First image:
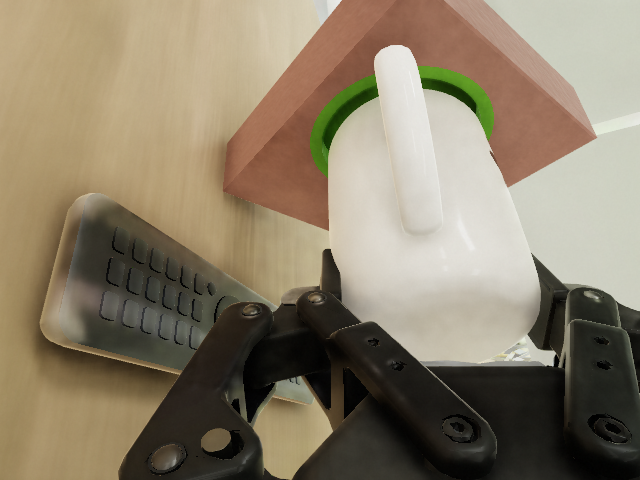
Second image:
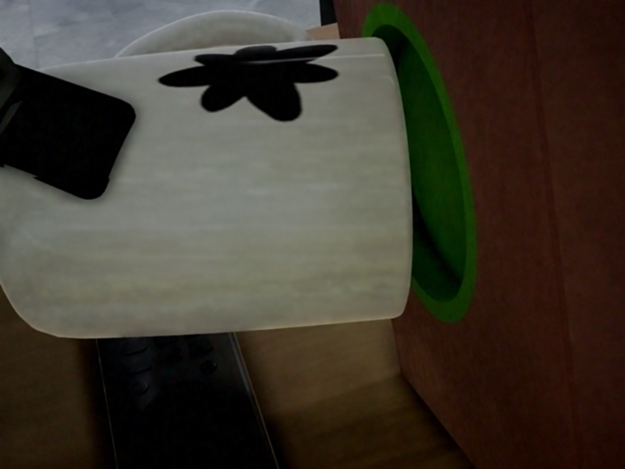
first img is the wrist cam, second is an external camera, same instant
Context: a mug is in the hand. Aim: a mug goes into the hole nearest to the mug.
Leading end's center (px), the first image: x=404, y=157
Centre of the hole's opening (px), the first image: x=399, y=142
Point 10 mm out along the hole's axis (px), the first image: x=402, y=158
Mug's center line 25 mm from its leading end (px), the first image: x=411, y=194
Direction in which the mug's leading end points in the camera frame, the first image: [0.00, -0.75, 0.66]
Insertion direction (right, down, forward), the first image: [-0.03, -0.86, 0.50]
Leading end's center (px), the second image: x=387, y=179
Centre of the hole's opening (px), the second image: x=407, y=167
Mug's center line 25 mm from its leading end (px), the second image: x=290, y=186
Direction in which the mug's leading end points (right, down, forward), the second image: [1.00, -0.08, 0.04]
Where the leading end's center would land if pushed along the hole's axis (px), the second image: x=412, y=173
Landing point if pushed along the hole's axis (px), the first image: x=402, y=146
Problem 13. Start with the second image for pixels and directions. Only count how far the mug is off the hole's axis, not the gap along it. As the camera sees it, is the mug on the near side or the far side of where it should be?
the near side
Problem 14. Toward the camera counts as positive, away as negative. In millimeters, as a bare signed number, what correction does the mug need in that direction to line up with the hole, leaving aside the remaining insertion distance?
-3
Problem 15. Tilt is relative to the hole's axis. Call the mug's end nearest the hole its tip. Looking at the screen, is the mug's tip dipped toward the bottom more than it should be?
Yes
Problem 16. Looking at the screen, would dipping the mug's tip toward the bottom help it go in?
No
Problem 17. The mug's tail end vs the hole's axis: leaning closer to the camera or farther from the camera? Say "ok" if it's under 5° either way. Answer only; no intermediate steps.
Farther
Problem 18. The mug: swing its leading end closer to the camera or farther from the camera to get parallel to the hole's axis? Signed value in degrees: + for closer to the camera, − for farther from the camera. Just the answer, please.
-6
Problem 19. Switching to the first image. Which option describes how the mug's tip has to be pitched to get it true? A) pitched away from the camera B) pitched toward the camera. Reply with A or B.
B
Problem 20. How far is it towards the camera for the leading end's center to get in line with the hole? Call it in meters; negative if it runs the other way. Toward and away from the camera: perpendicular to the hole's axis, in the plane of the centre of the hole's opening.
0.003
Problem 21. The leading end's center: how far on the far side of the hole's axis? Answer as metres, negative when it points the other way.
0.003
